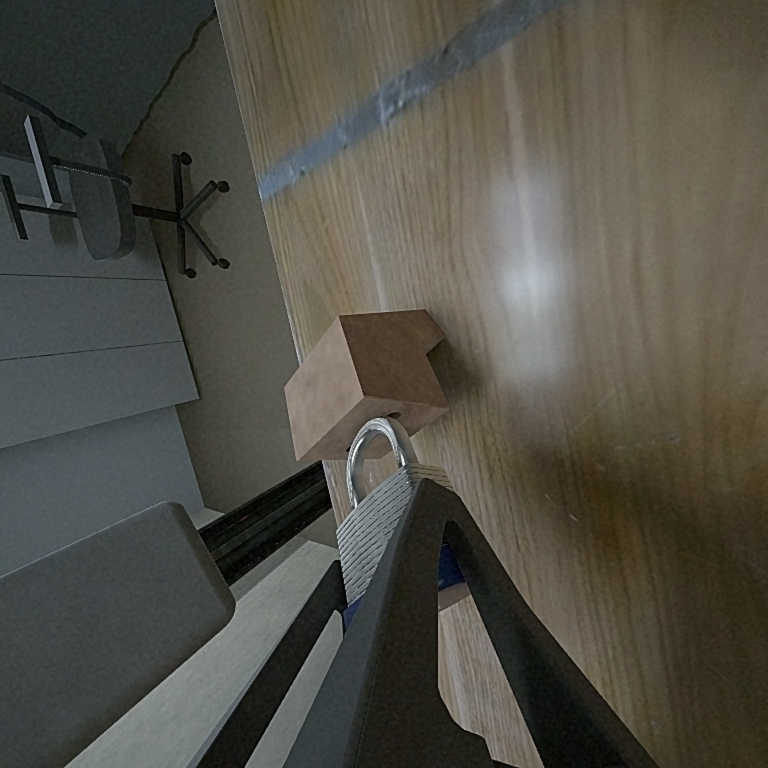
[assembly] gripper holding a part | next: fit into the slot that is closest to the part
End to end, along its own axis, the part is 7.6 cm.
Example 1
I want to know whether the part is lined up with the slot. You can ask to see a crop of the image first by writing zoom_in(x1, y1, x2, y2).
zoom_in(190, 350, 460, 620)
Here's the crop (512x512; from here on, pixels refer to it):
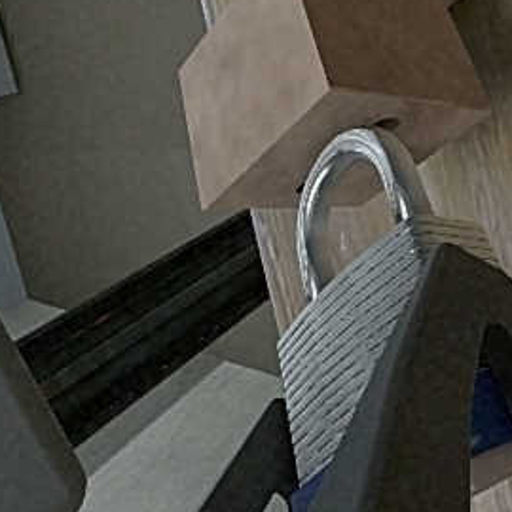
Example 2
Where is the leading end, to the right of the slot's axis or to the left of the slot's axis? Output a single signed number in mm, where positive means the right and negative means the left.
-1.9
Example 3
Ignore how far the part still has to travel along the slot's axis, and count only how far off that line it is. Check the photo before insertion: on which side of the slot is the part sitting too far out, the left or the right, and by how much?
The left, 1.9 mm
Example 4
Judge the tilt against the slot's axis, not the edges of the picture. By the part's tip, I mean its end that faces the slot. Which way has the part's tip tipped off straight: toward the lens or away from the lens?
Away from the lens, by 13.0°.
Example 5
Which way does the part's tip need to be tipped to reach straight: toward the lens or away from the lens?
Toward the lens, by 13.0°.
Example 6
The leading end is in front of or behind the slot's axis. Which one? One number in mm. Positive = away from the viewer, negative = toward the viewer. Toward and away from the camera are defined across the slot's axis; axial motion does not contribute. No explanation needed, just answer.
-15.5
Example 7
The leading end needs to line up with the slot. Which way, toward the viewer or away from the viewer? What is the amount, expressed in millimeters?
away, 15.5 mm
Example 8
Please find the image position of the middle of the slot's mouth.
(344, 158)
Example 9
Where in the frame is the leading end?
(333, 145)
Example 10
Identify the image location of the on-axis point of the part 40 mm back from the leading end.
(376, 297)
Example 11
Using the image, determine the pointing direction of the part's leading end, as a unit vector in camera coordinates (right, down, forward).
[-0.26, -0.68, 0.68]
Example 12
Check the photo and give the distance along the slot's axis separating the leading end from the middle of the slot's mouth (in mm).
2.1 mm
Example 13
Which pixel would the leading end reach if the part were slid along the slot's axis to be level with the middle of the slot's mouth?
(331, 138)
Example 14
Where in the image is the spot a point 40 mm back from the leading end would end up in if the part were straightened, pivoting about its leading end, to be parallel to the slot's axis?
(382, 309)
